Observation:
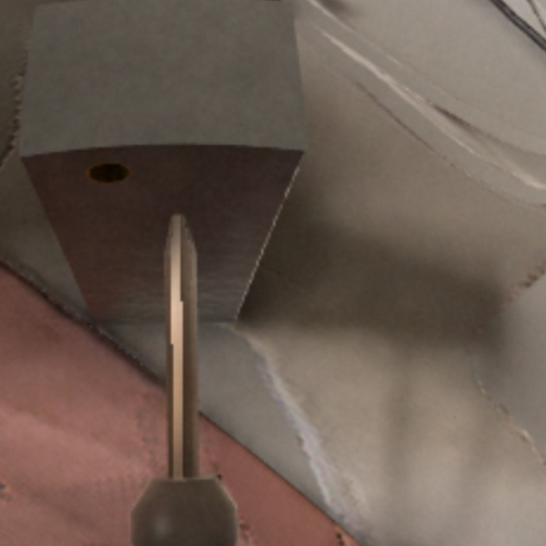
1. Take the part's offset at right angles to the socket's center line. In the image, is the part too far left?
No
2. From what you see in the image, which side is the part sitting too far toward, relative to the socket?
The right
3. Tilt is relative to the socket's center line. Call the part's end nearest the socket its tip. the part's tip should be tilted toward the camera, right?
no
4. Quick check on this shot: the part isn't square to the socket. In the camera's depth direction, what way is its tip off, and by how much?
Toward the camera, 8.7°
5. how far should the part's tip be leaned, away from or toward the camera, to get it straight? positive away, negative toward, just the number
+8.7°
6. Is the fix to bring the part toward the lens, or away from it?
Toward the lens, 7.5 mm.
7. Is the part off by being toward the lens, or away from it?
Away from the lens, 7.5 mm.
